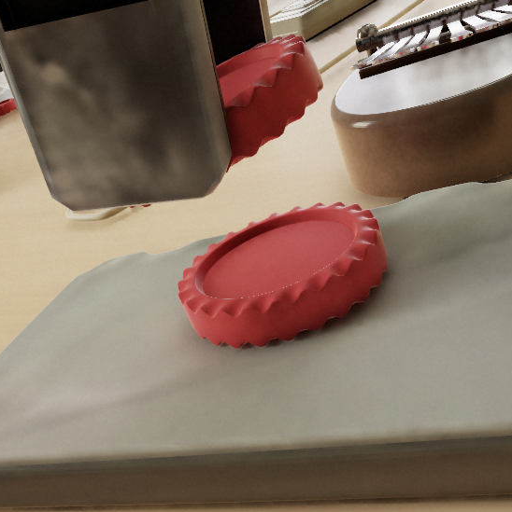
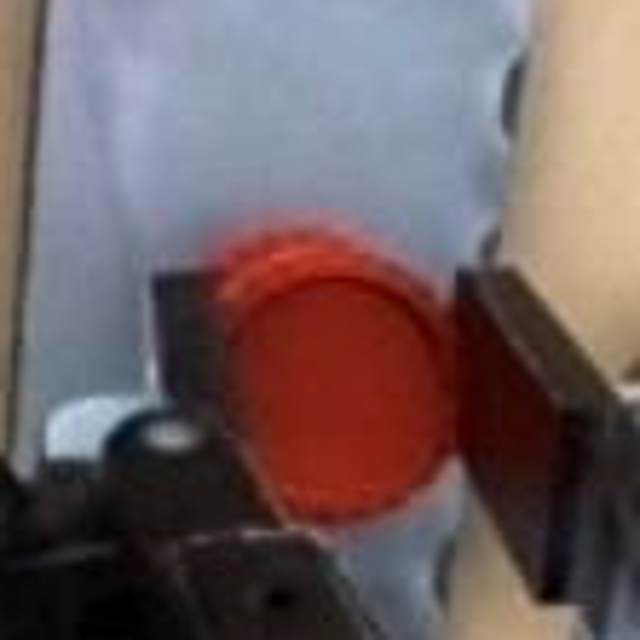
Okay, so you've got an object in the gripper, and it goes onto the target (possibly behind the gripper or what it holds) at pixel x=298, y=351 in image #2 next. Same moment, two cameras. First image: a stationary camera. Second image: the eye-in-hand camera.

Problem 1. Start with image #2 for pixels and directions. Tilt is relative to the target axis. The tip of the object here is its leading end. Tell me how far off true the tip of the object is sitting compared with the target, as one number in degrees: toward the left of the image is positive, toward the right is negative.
-3°
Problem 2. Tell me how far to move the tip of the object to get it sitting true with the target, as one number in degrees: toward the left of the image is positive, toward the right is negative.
3°
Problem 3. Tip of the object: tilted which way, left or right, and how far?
3° to the right
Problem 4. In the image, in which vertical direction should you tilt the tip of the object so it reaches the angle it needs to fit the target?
Up
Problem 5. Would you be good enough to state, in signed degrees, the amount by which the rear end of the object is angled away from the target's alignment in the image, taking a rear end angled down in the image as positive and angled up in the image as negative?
-8°
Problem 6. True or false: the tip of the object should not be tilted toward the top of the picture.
False
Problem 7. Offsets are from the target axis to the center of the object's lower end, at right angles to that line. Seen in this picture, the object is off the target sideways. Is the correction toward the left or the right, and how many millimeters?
Toward the right, 1.0 mm
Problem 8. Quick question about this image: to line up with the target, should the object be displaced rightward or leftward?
It should be displaced rightward.
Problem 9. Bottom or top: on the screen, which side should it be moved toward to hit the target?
bottom
